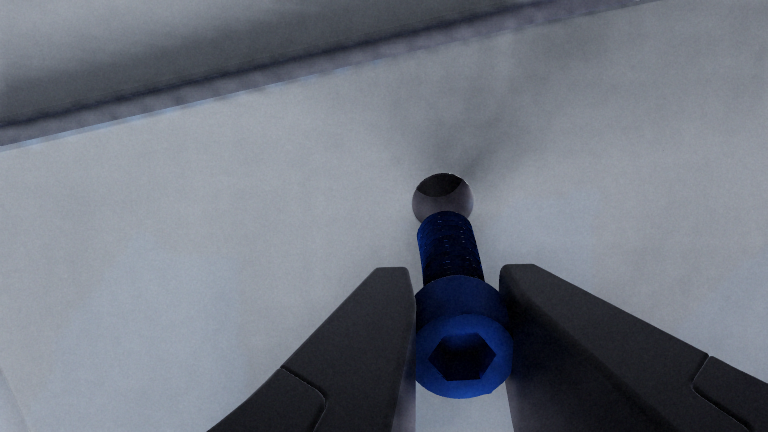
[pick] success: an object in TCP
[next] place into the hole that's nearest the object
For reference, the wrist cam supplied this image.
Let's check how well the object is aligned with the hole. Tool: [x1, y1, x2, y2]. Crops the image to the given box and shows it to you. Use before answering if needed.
[310, 120, 550, 360]
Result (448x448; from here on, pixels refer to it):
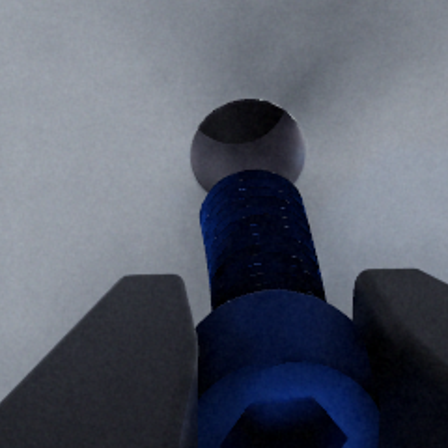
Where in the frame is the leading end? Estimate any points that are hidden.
(251,211)
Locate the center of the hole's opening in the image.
(248,154)
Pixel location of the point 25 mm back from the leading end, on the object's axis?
(280,411)
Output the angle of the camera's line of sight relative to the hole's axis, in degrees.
22 degrees
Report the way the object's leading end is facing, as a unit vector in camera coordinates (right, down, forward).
[-0.01, -0.48, 0.88]
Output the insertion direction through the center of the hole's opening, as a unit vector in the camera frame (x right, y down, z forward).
[-0.01, -0.38, 0.93]
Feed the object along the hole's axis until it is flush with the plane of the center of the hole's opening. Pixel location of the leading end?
(244,173)
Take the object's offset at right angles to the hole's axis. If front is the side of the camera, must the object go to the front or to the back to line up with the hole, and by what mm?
To the front, 1.5 mm.
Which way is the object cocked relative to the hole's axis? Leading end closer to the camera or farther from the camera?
Closer
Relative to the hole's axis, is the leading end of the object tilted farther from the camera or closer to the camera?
Closer
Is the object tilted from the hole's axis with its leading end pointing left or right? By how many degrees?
Right, 1 degree
